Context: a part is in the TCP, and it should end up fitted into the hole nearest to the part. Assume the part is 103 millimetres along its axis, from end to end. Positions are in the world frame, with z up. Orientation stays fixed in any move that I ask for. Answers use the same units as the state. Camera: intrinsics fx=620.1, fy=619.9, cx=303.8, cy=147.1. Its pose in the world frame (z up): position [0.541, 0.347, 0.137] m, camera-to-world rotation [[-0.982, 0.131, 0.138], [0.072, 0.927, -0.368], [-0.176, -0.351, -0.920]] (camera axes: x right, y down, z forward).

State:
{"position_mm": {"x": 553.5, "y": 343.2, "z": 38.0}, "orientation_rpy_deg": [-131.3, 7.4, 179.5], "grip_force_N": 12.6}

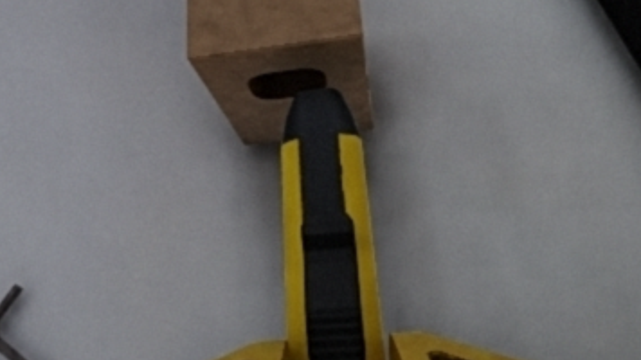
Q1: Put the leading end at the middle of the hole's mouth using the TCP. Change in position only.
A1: {"x": 6.5, "y": -6.7, "z": -5.6}
